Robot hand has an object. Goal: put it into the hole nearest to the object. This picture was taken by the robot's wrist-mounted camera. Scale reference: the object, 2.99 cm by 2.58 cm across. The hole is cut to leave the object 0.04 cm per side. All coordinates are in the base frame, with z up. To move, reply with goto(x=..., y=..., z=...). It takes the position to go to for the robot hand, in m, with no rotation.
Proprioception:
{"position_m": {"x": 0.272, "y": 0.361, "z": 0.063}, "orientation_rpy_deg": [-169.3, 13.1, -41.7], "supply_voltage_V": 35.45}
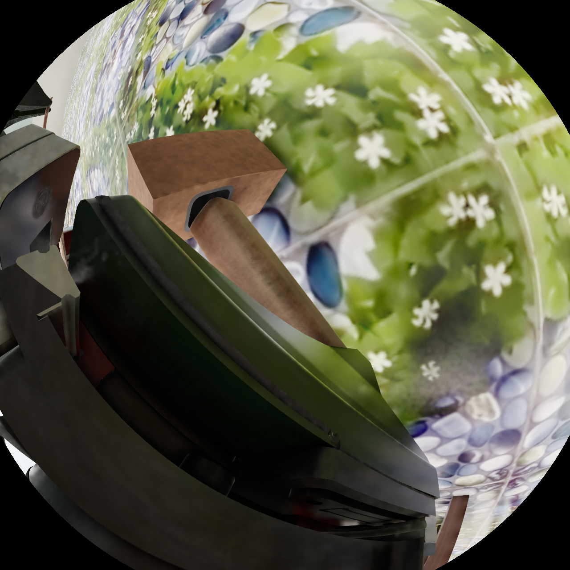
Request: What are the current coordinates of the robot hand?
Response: {"x": 0.272, "y": 0.361, "z": 0.063}
